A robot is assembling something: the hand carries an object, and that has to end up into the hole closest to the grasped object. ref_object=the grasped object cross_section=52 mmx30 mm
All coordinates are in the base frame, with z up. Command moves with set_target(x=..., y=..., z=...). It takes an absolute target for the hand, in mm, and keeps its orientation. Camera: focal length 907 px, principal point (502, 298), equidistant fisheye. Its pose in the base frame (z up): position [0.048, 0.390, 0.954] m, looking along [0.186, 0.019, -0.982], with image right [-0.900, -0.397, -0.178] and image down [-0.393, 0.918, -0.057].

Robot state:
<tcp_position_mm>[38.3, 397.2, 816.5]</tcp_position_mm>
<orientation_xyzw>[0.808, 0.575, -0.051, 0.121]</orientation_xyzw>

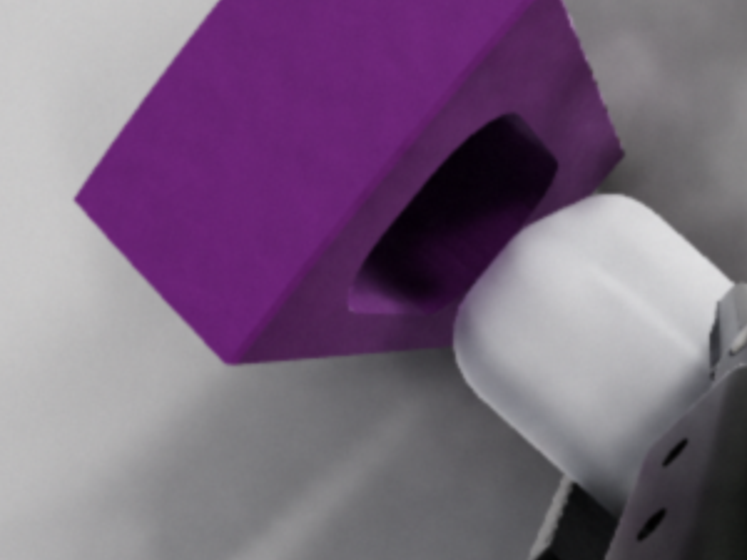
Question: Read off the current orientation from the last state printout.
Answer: [0.808, 0.575, -0.051, 0.121]
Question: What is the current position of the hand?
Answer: [38.3, 397.2, 816.5]
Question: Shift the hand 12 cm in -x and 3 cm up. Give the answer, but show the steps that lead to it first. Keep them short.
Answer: Now at [38.3, 397.2, 816.5]
Move by [-120.0, 0.0, 30.0]
x: 38.3 - 120.0 = -81.7
y: 397.2 + 0.0 = 397.2
z: 816.5 + 30.0 = 846.5
Answer: set_target(x=-81.7, y=397.2, z=846.5)
